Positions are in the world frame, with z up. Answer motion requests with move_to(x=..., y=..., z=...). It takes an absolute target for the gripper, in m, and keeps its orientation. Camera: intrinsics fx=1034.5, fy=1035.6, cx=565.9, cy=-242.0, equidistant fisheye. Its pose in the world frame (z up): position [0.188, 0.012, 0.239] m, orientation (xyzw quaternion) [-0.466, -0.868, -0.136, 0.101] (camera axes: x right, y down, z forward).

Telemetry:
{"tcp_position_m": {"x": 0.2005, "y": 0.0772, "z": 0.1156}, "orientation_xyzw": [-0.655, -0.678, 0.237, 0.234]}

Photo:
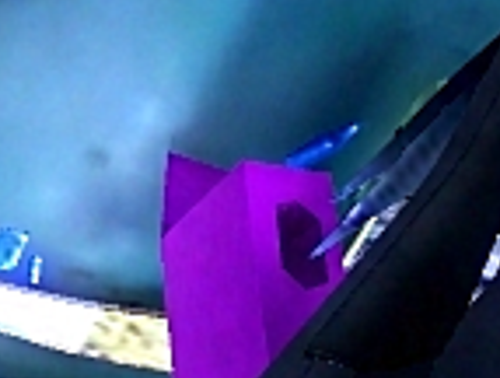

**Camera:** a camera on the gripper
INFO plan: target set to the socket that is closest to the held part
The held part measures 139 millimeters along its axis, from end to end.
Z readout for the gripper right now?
0.1156 m
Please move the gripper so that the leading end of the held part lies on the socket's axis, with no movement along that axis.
move_to(x=0.2013, y=0.0762, z=0.1169)
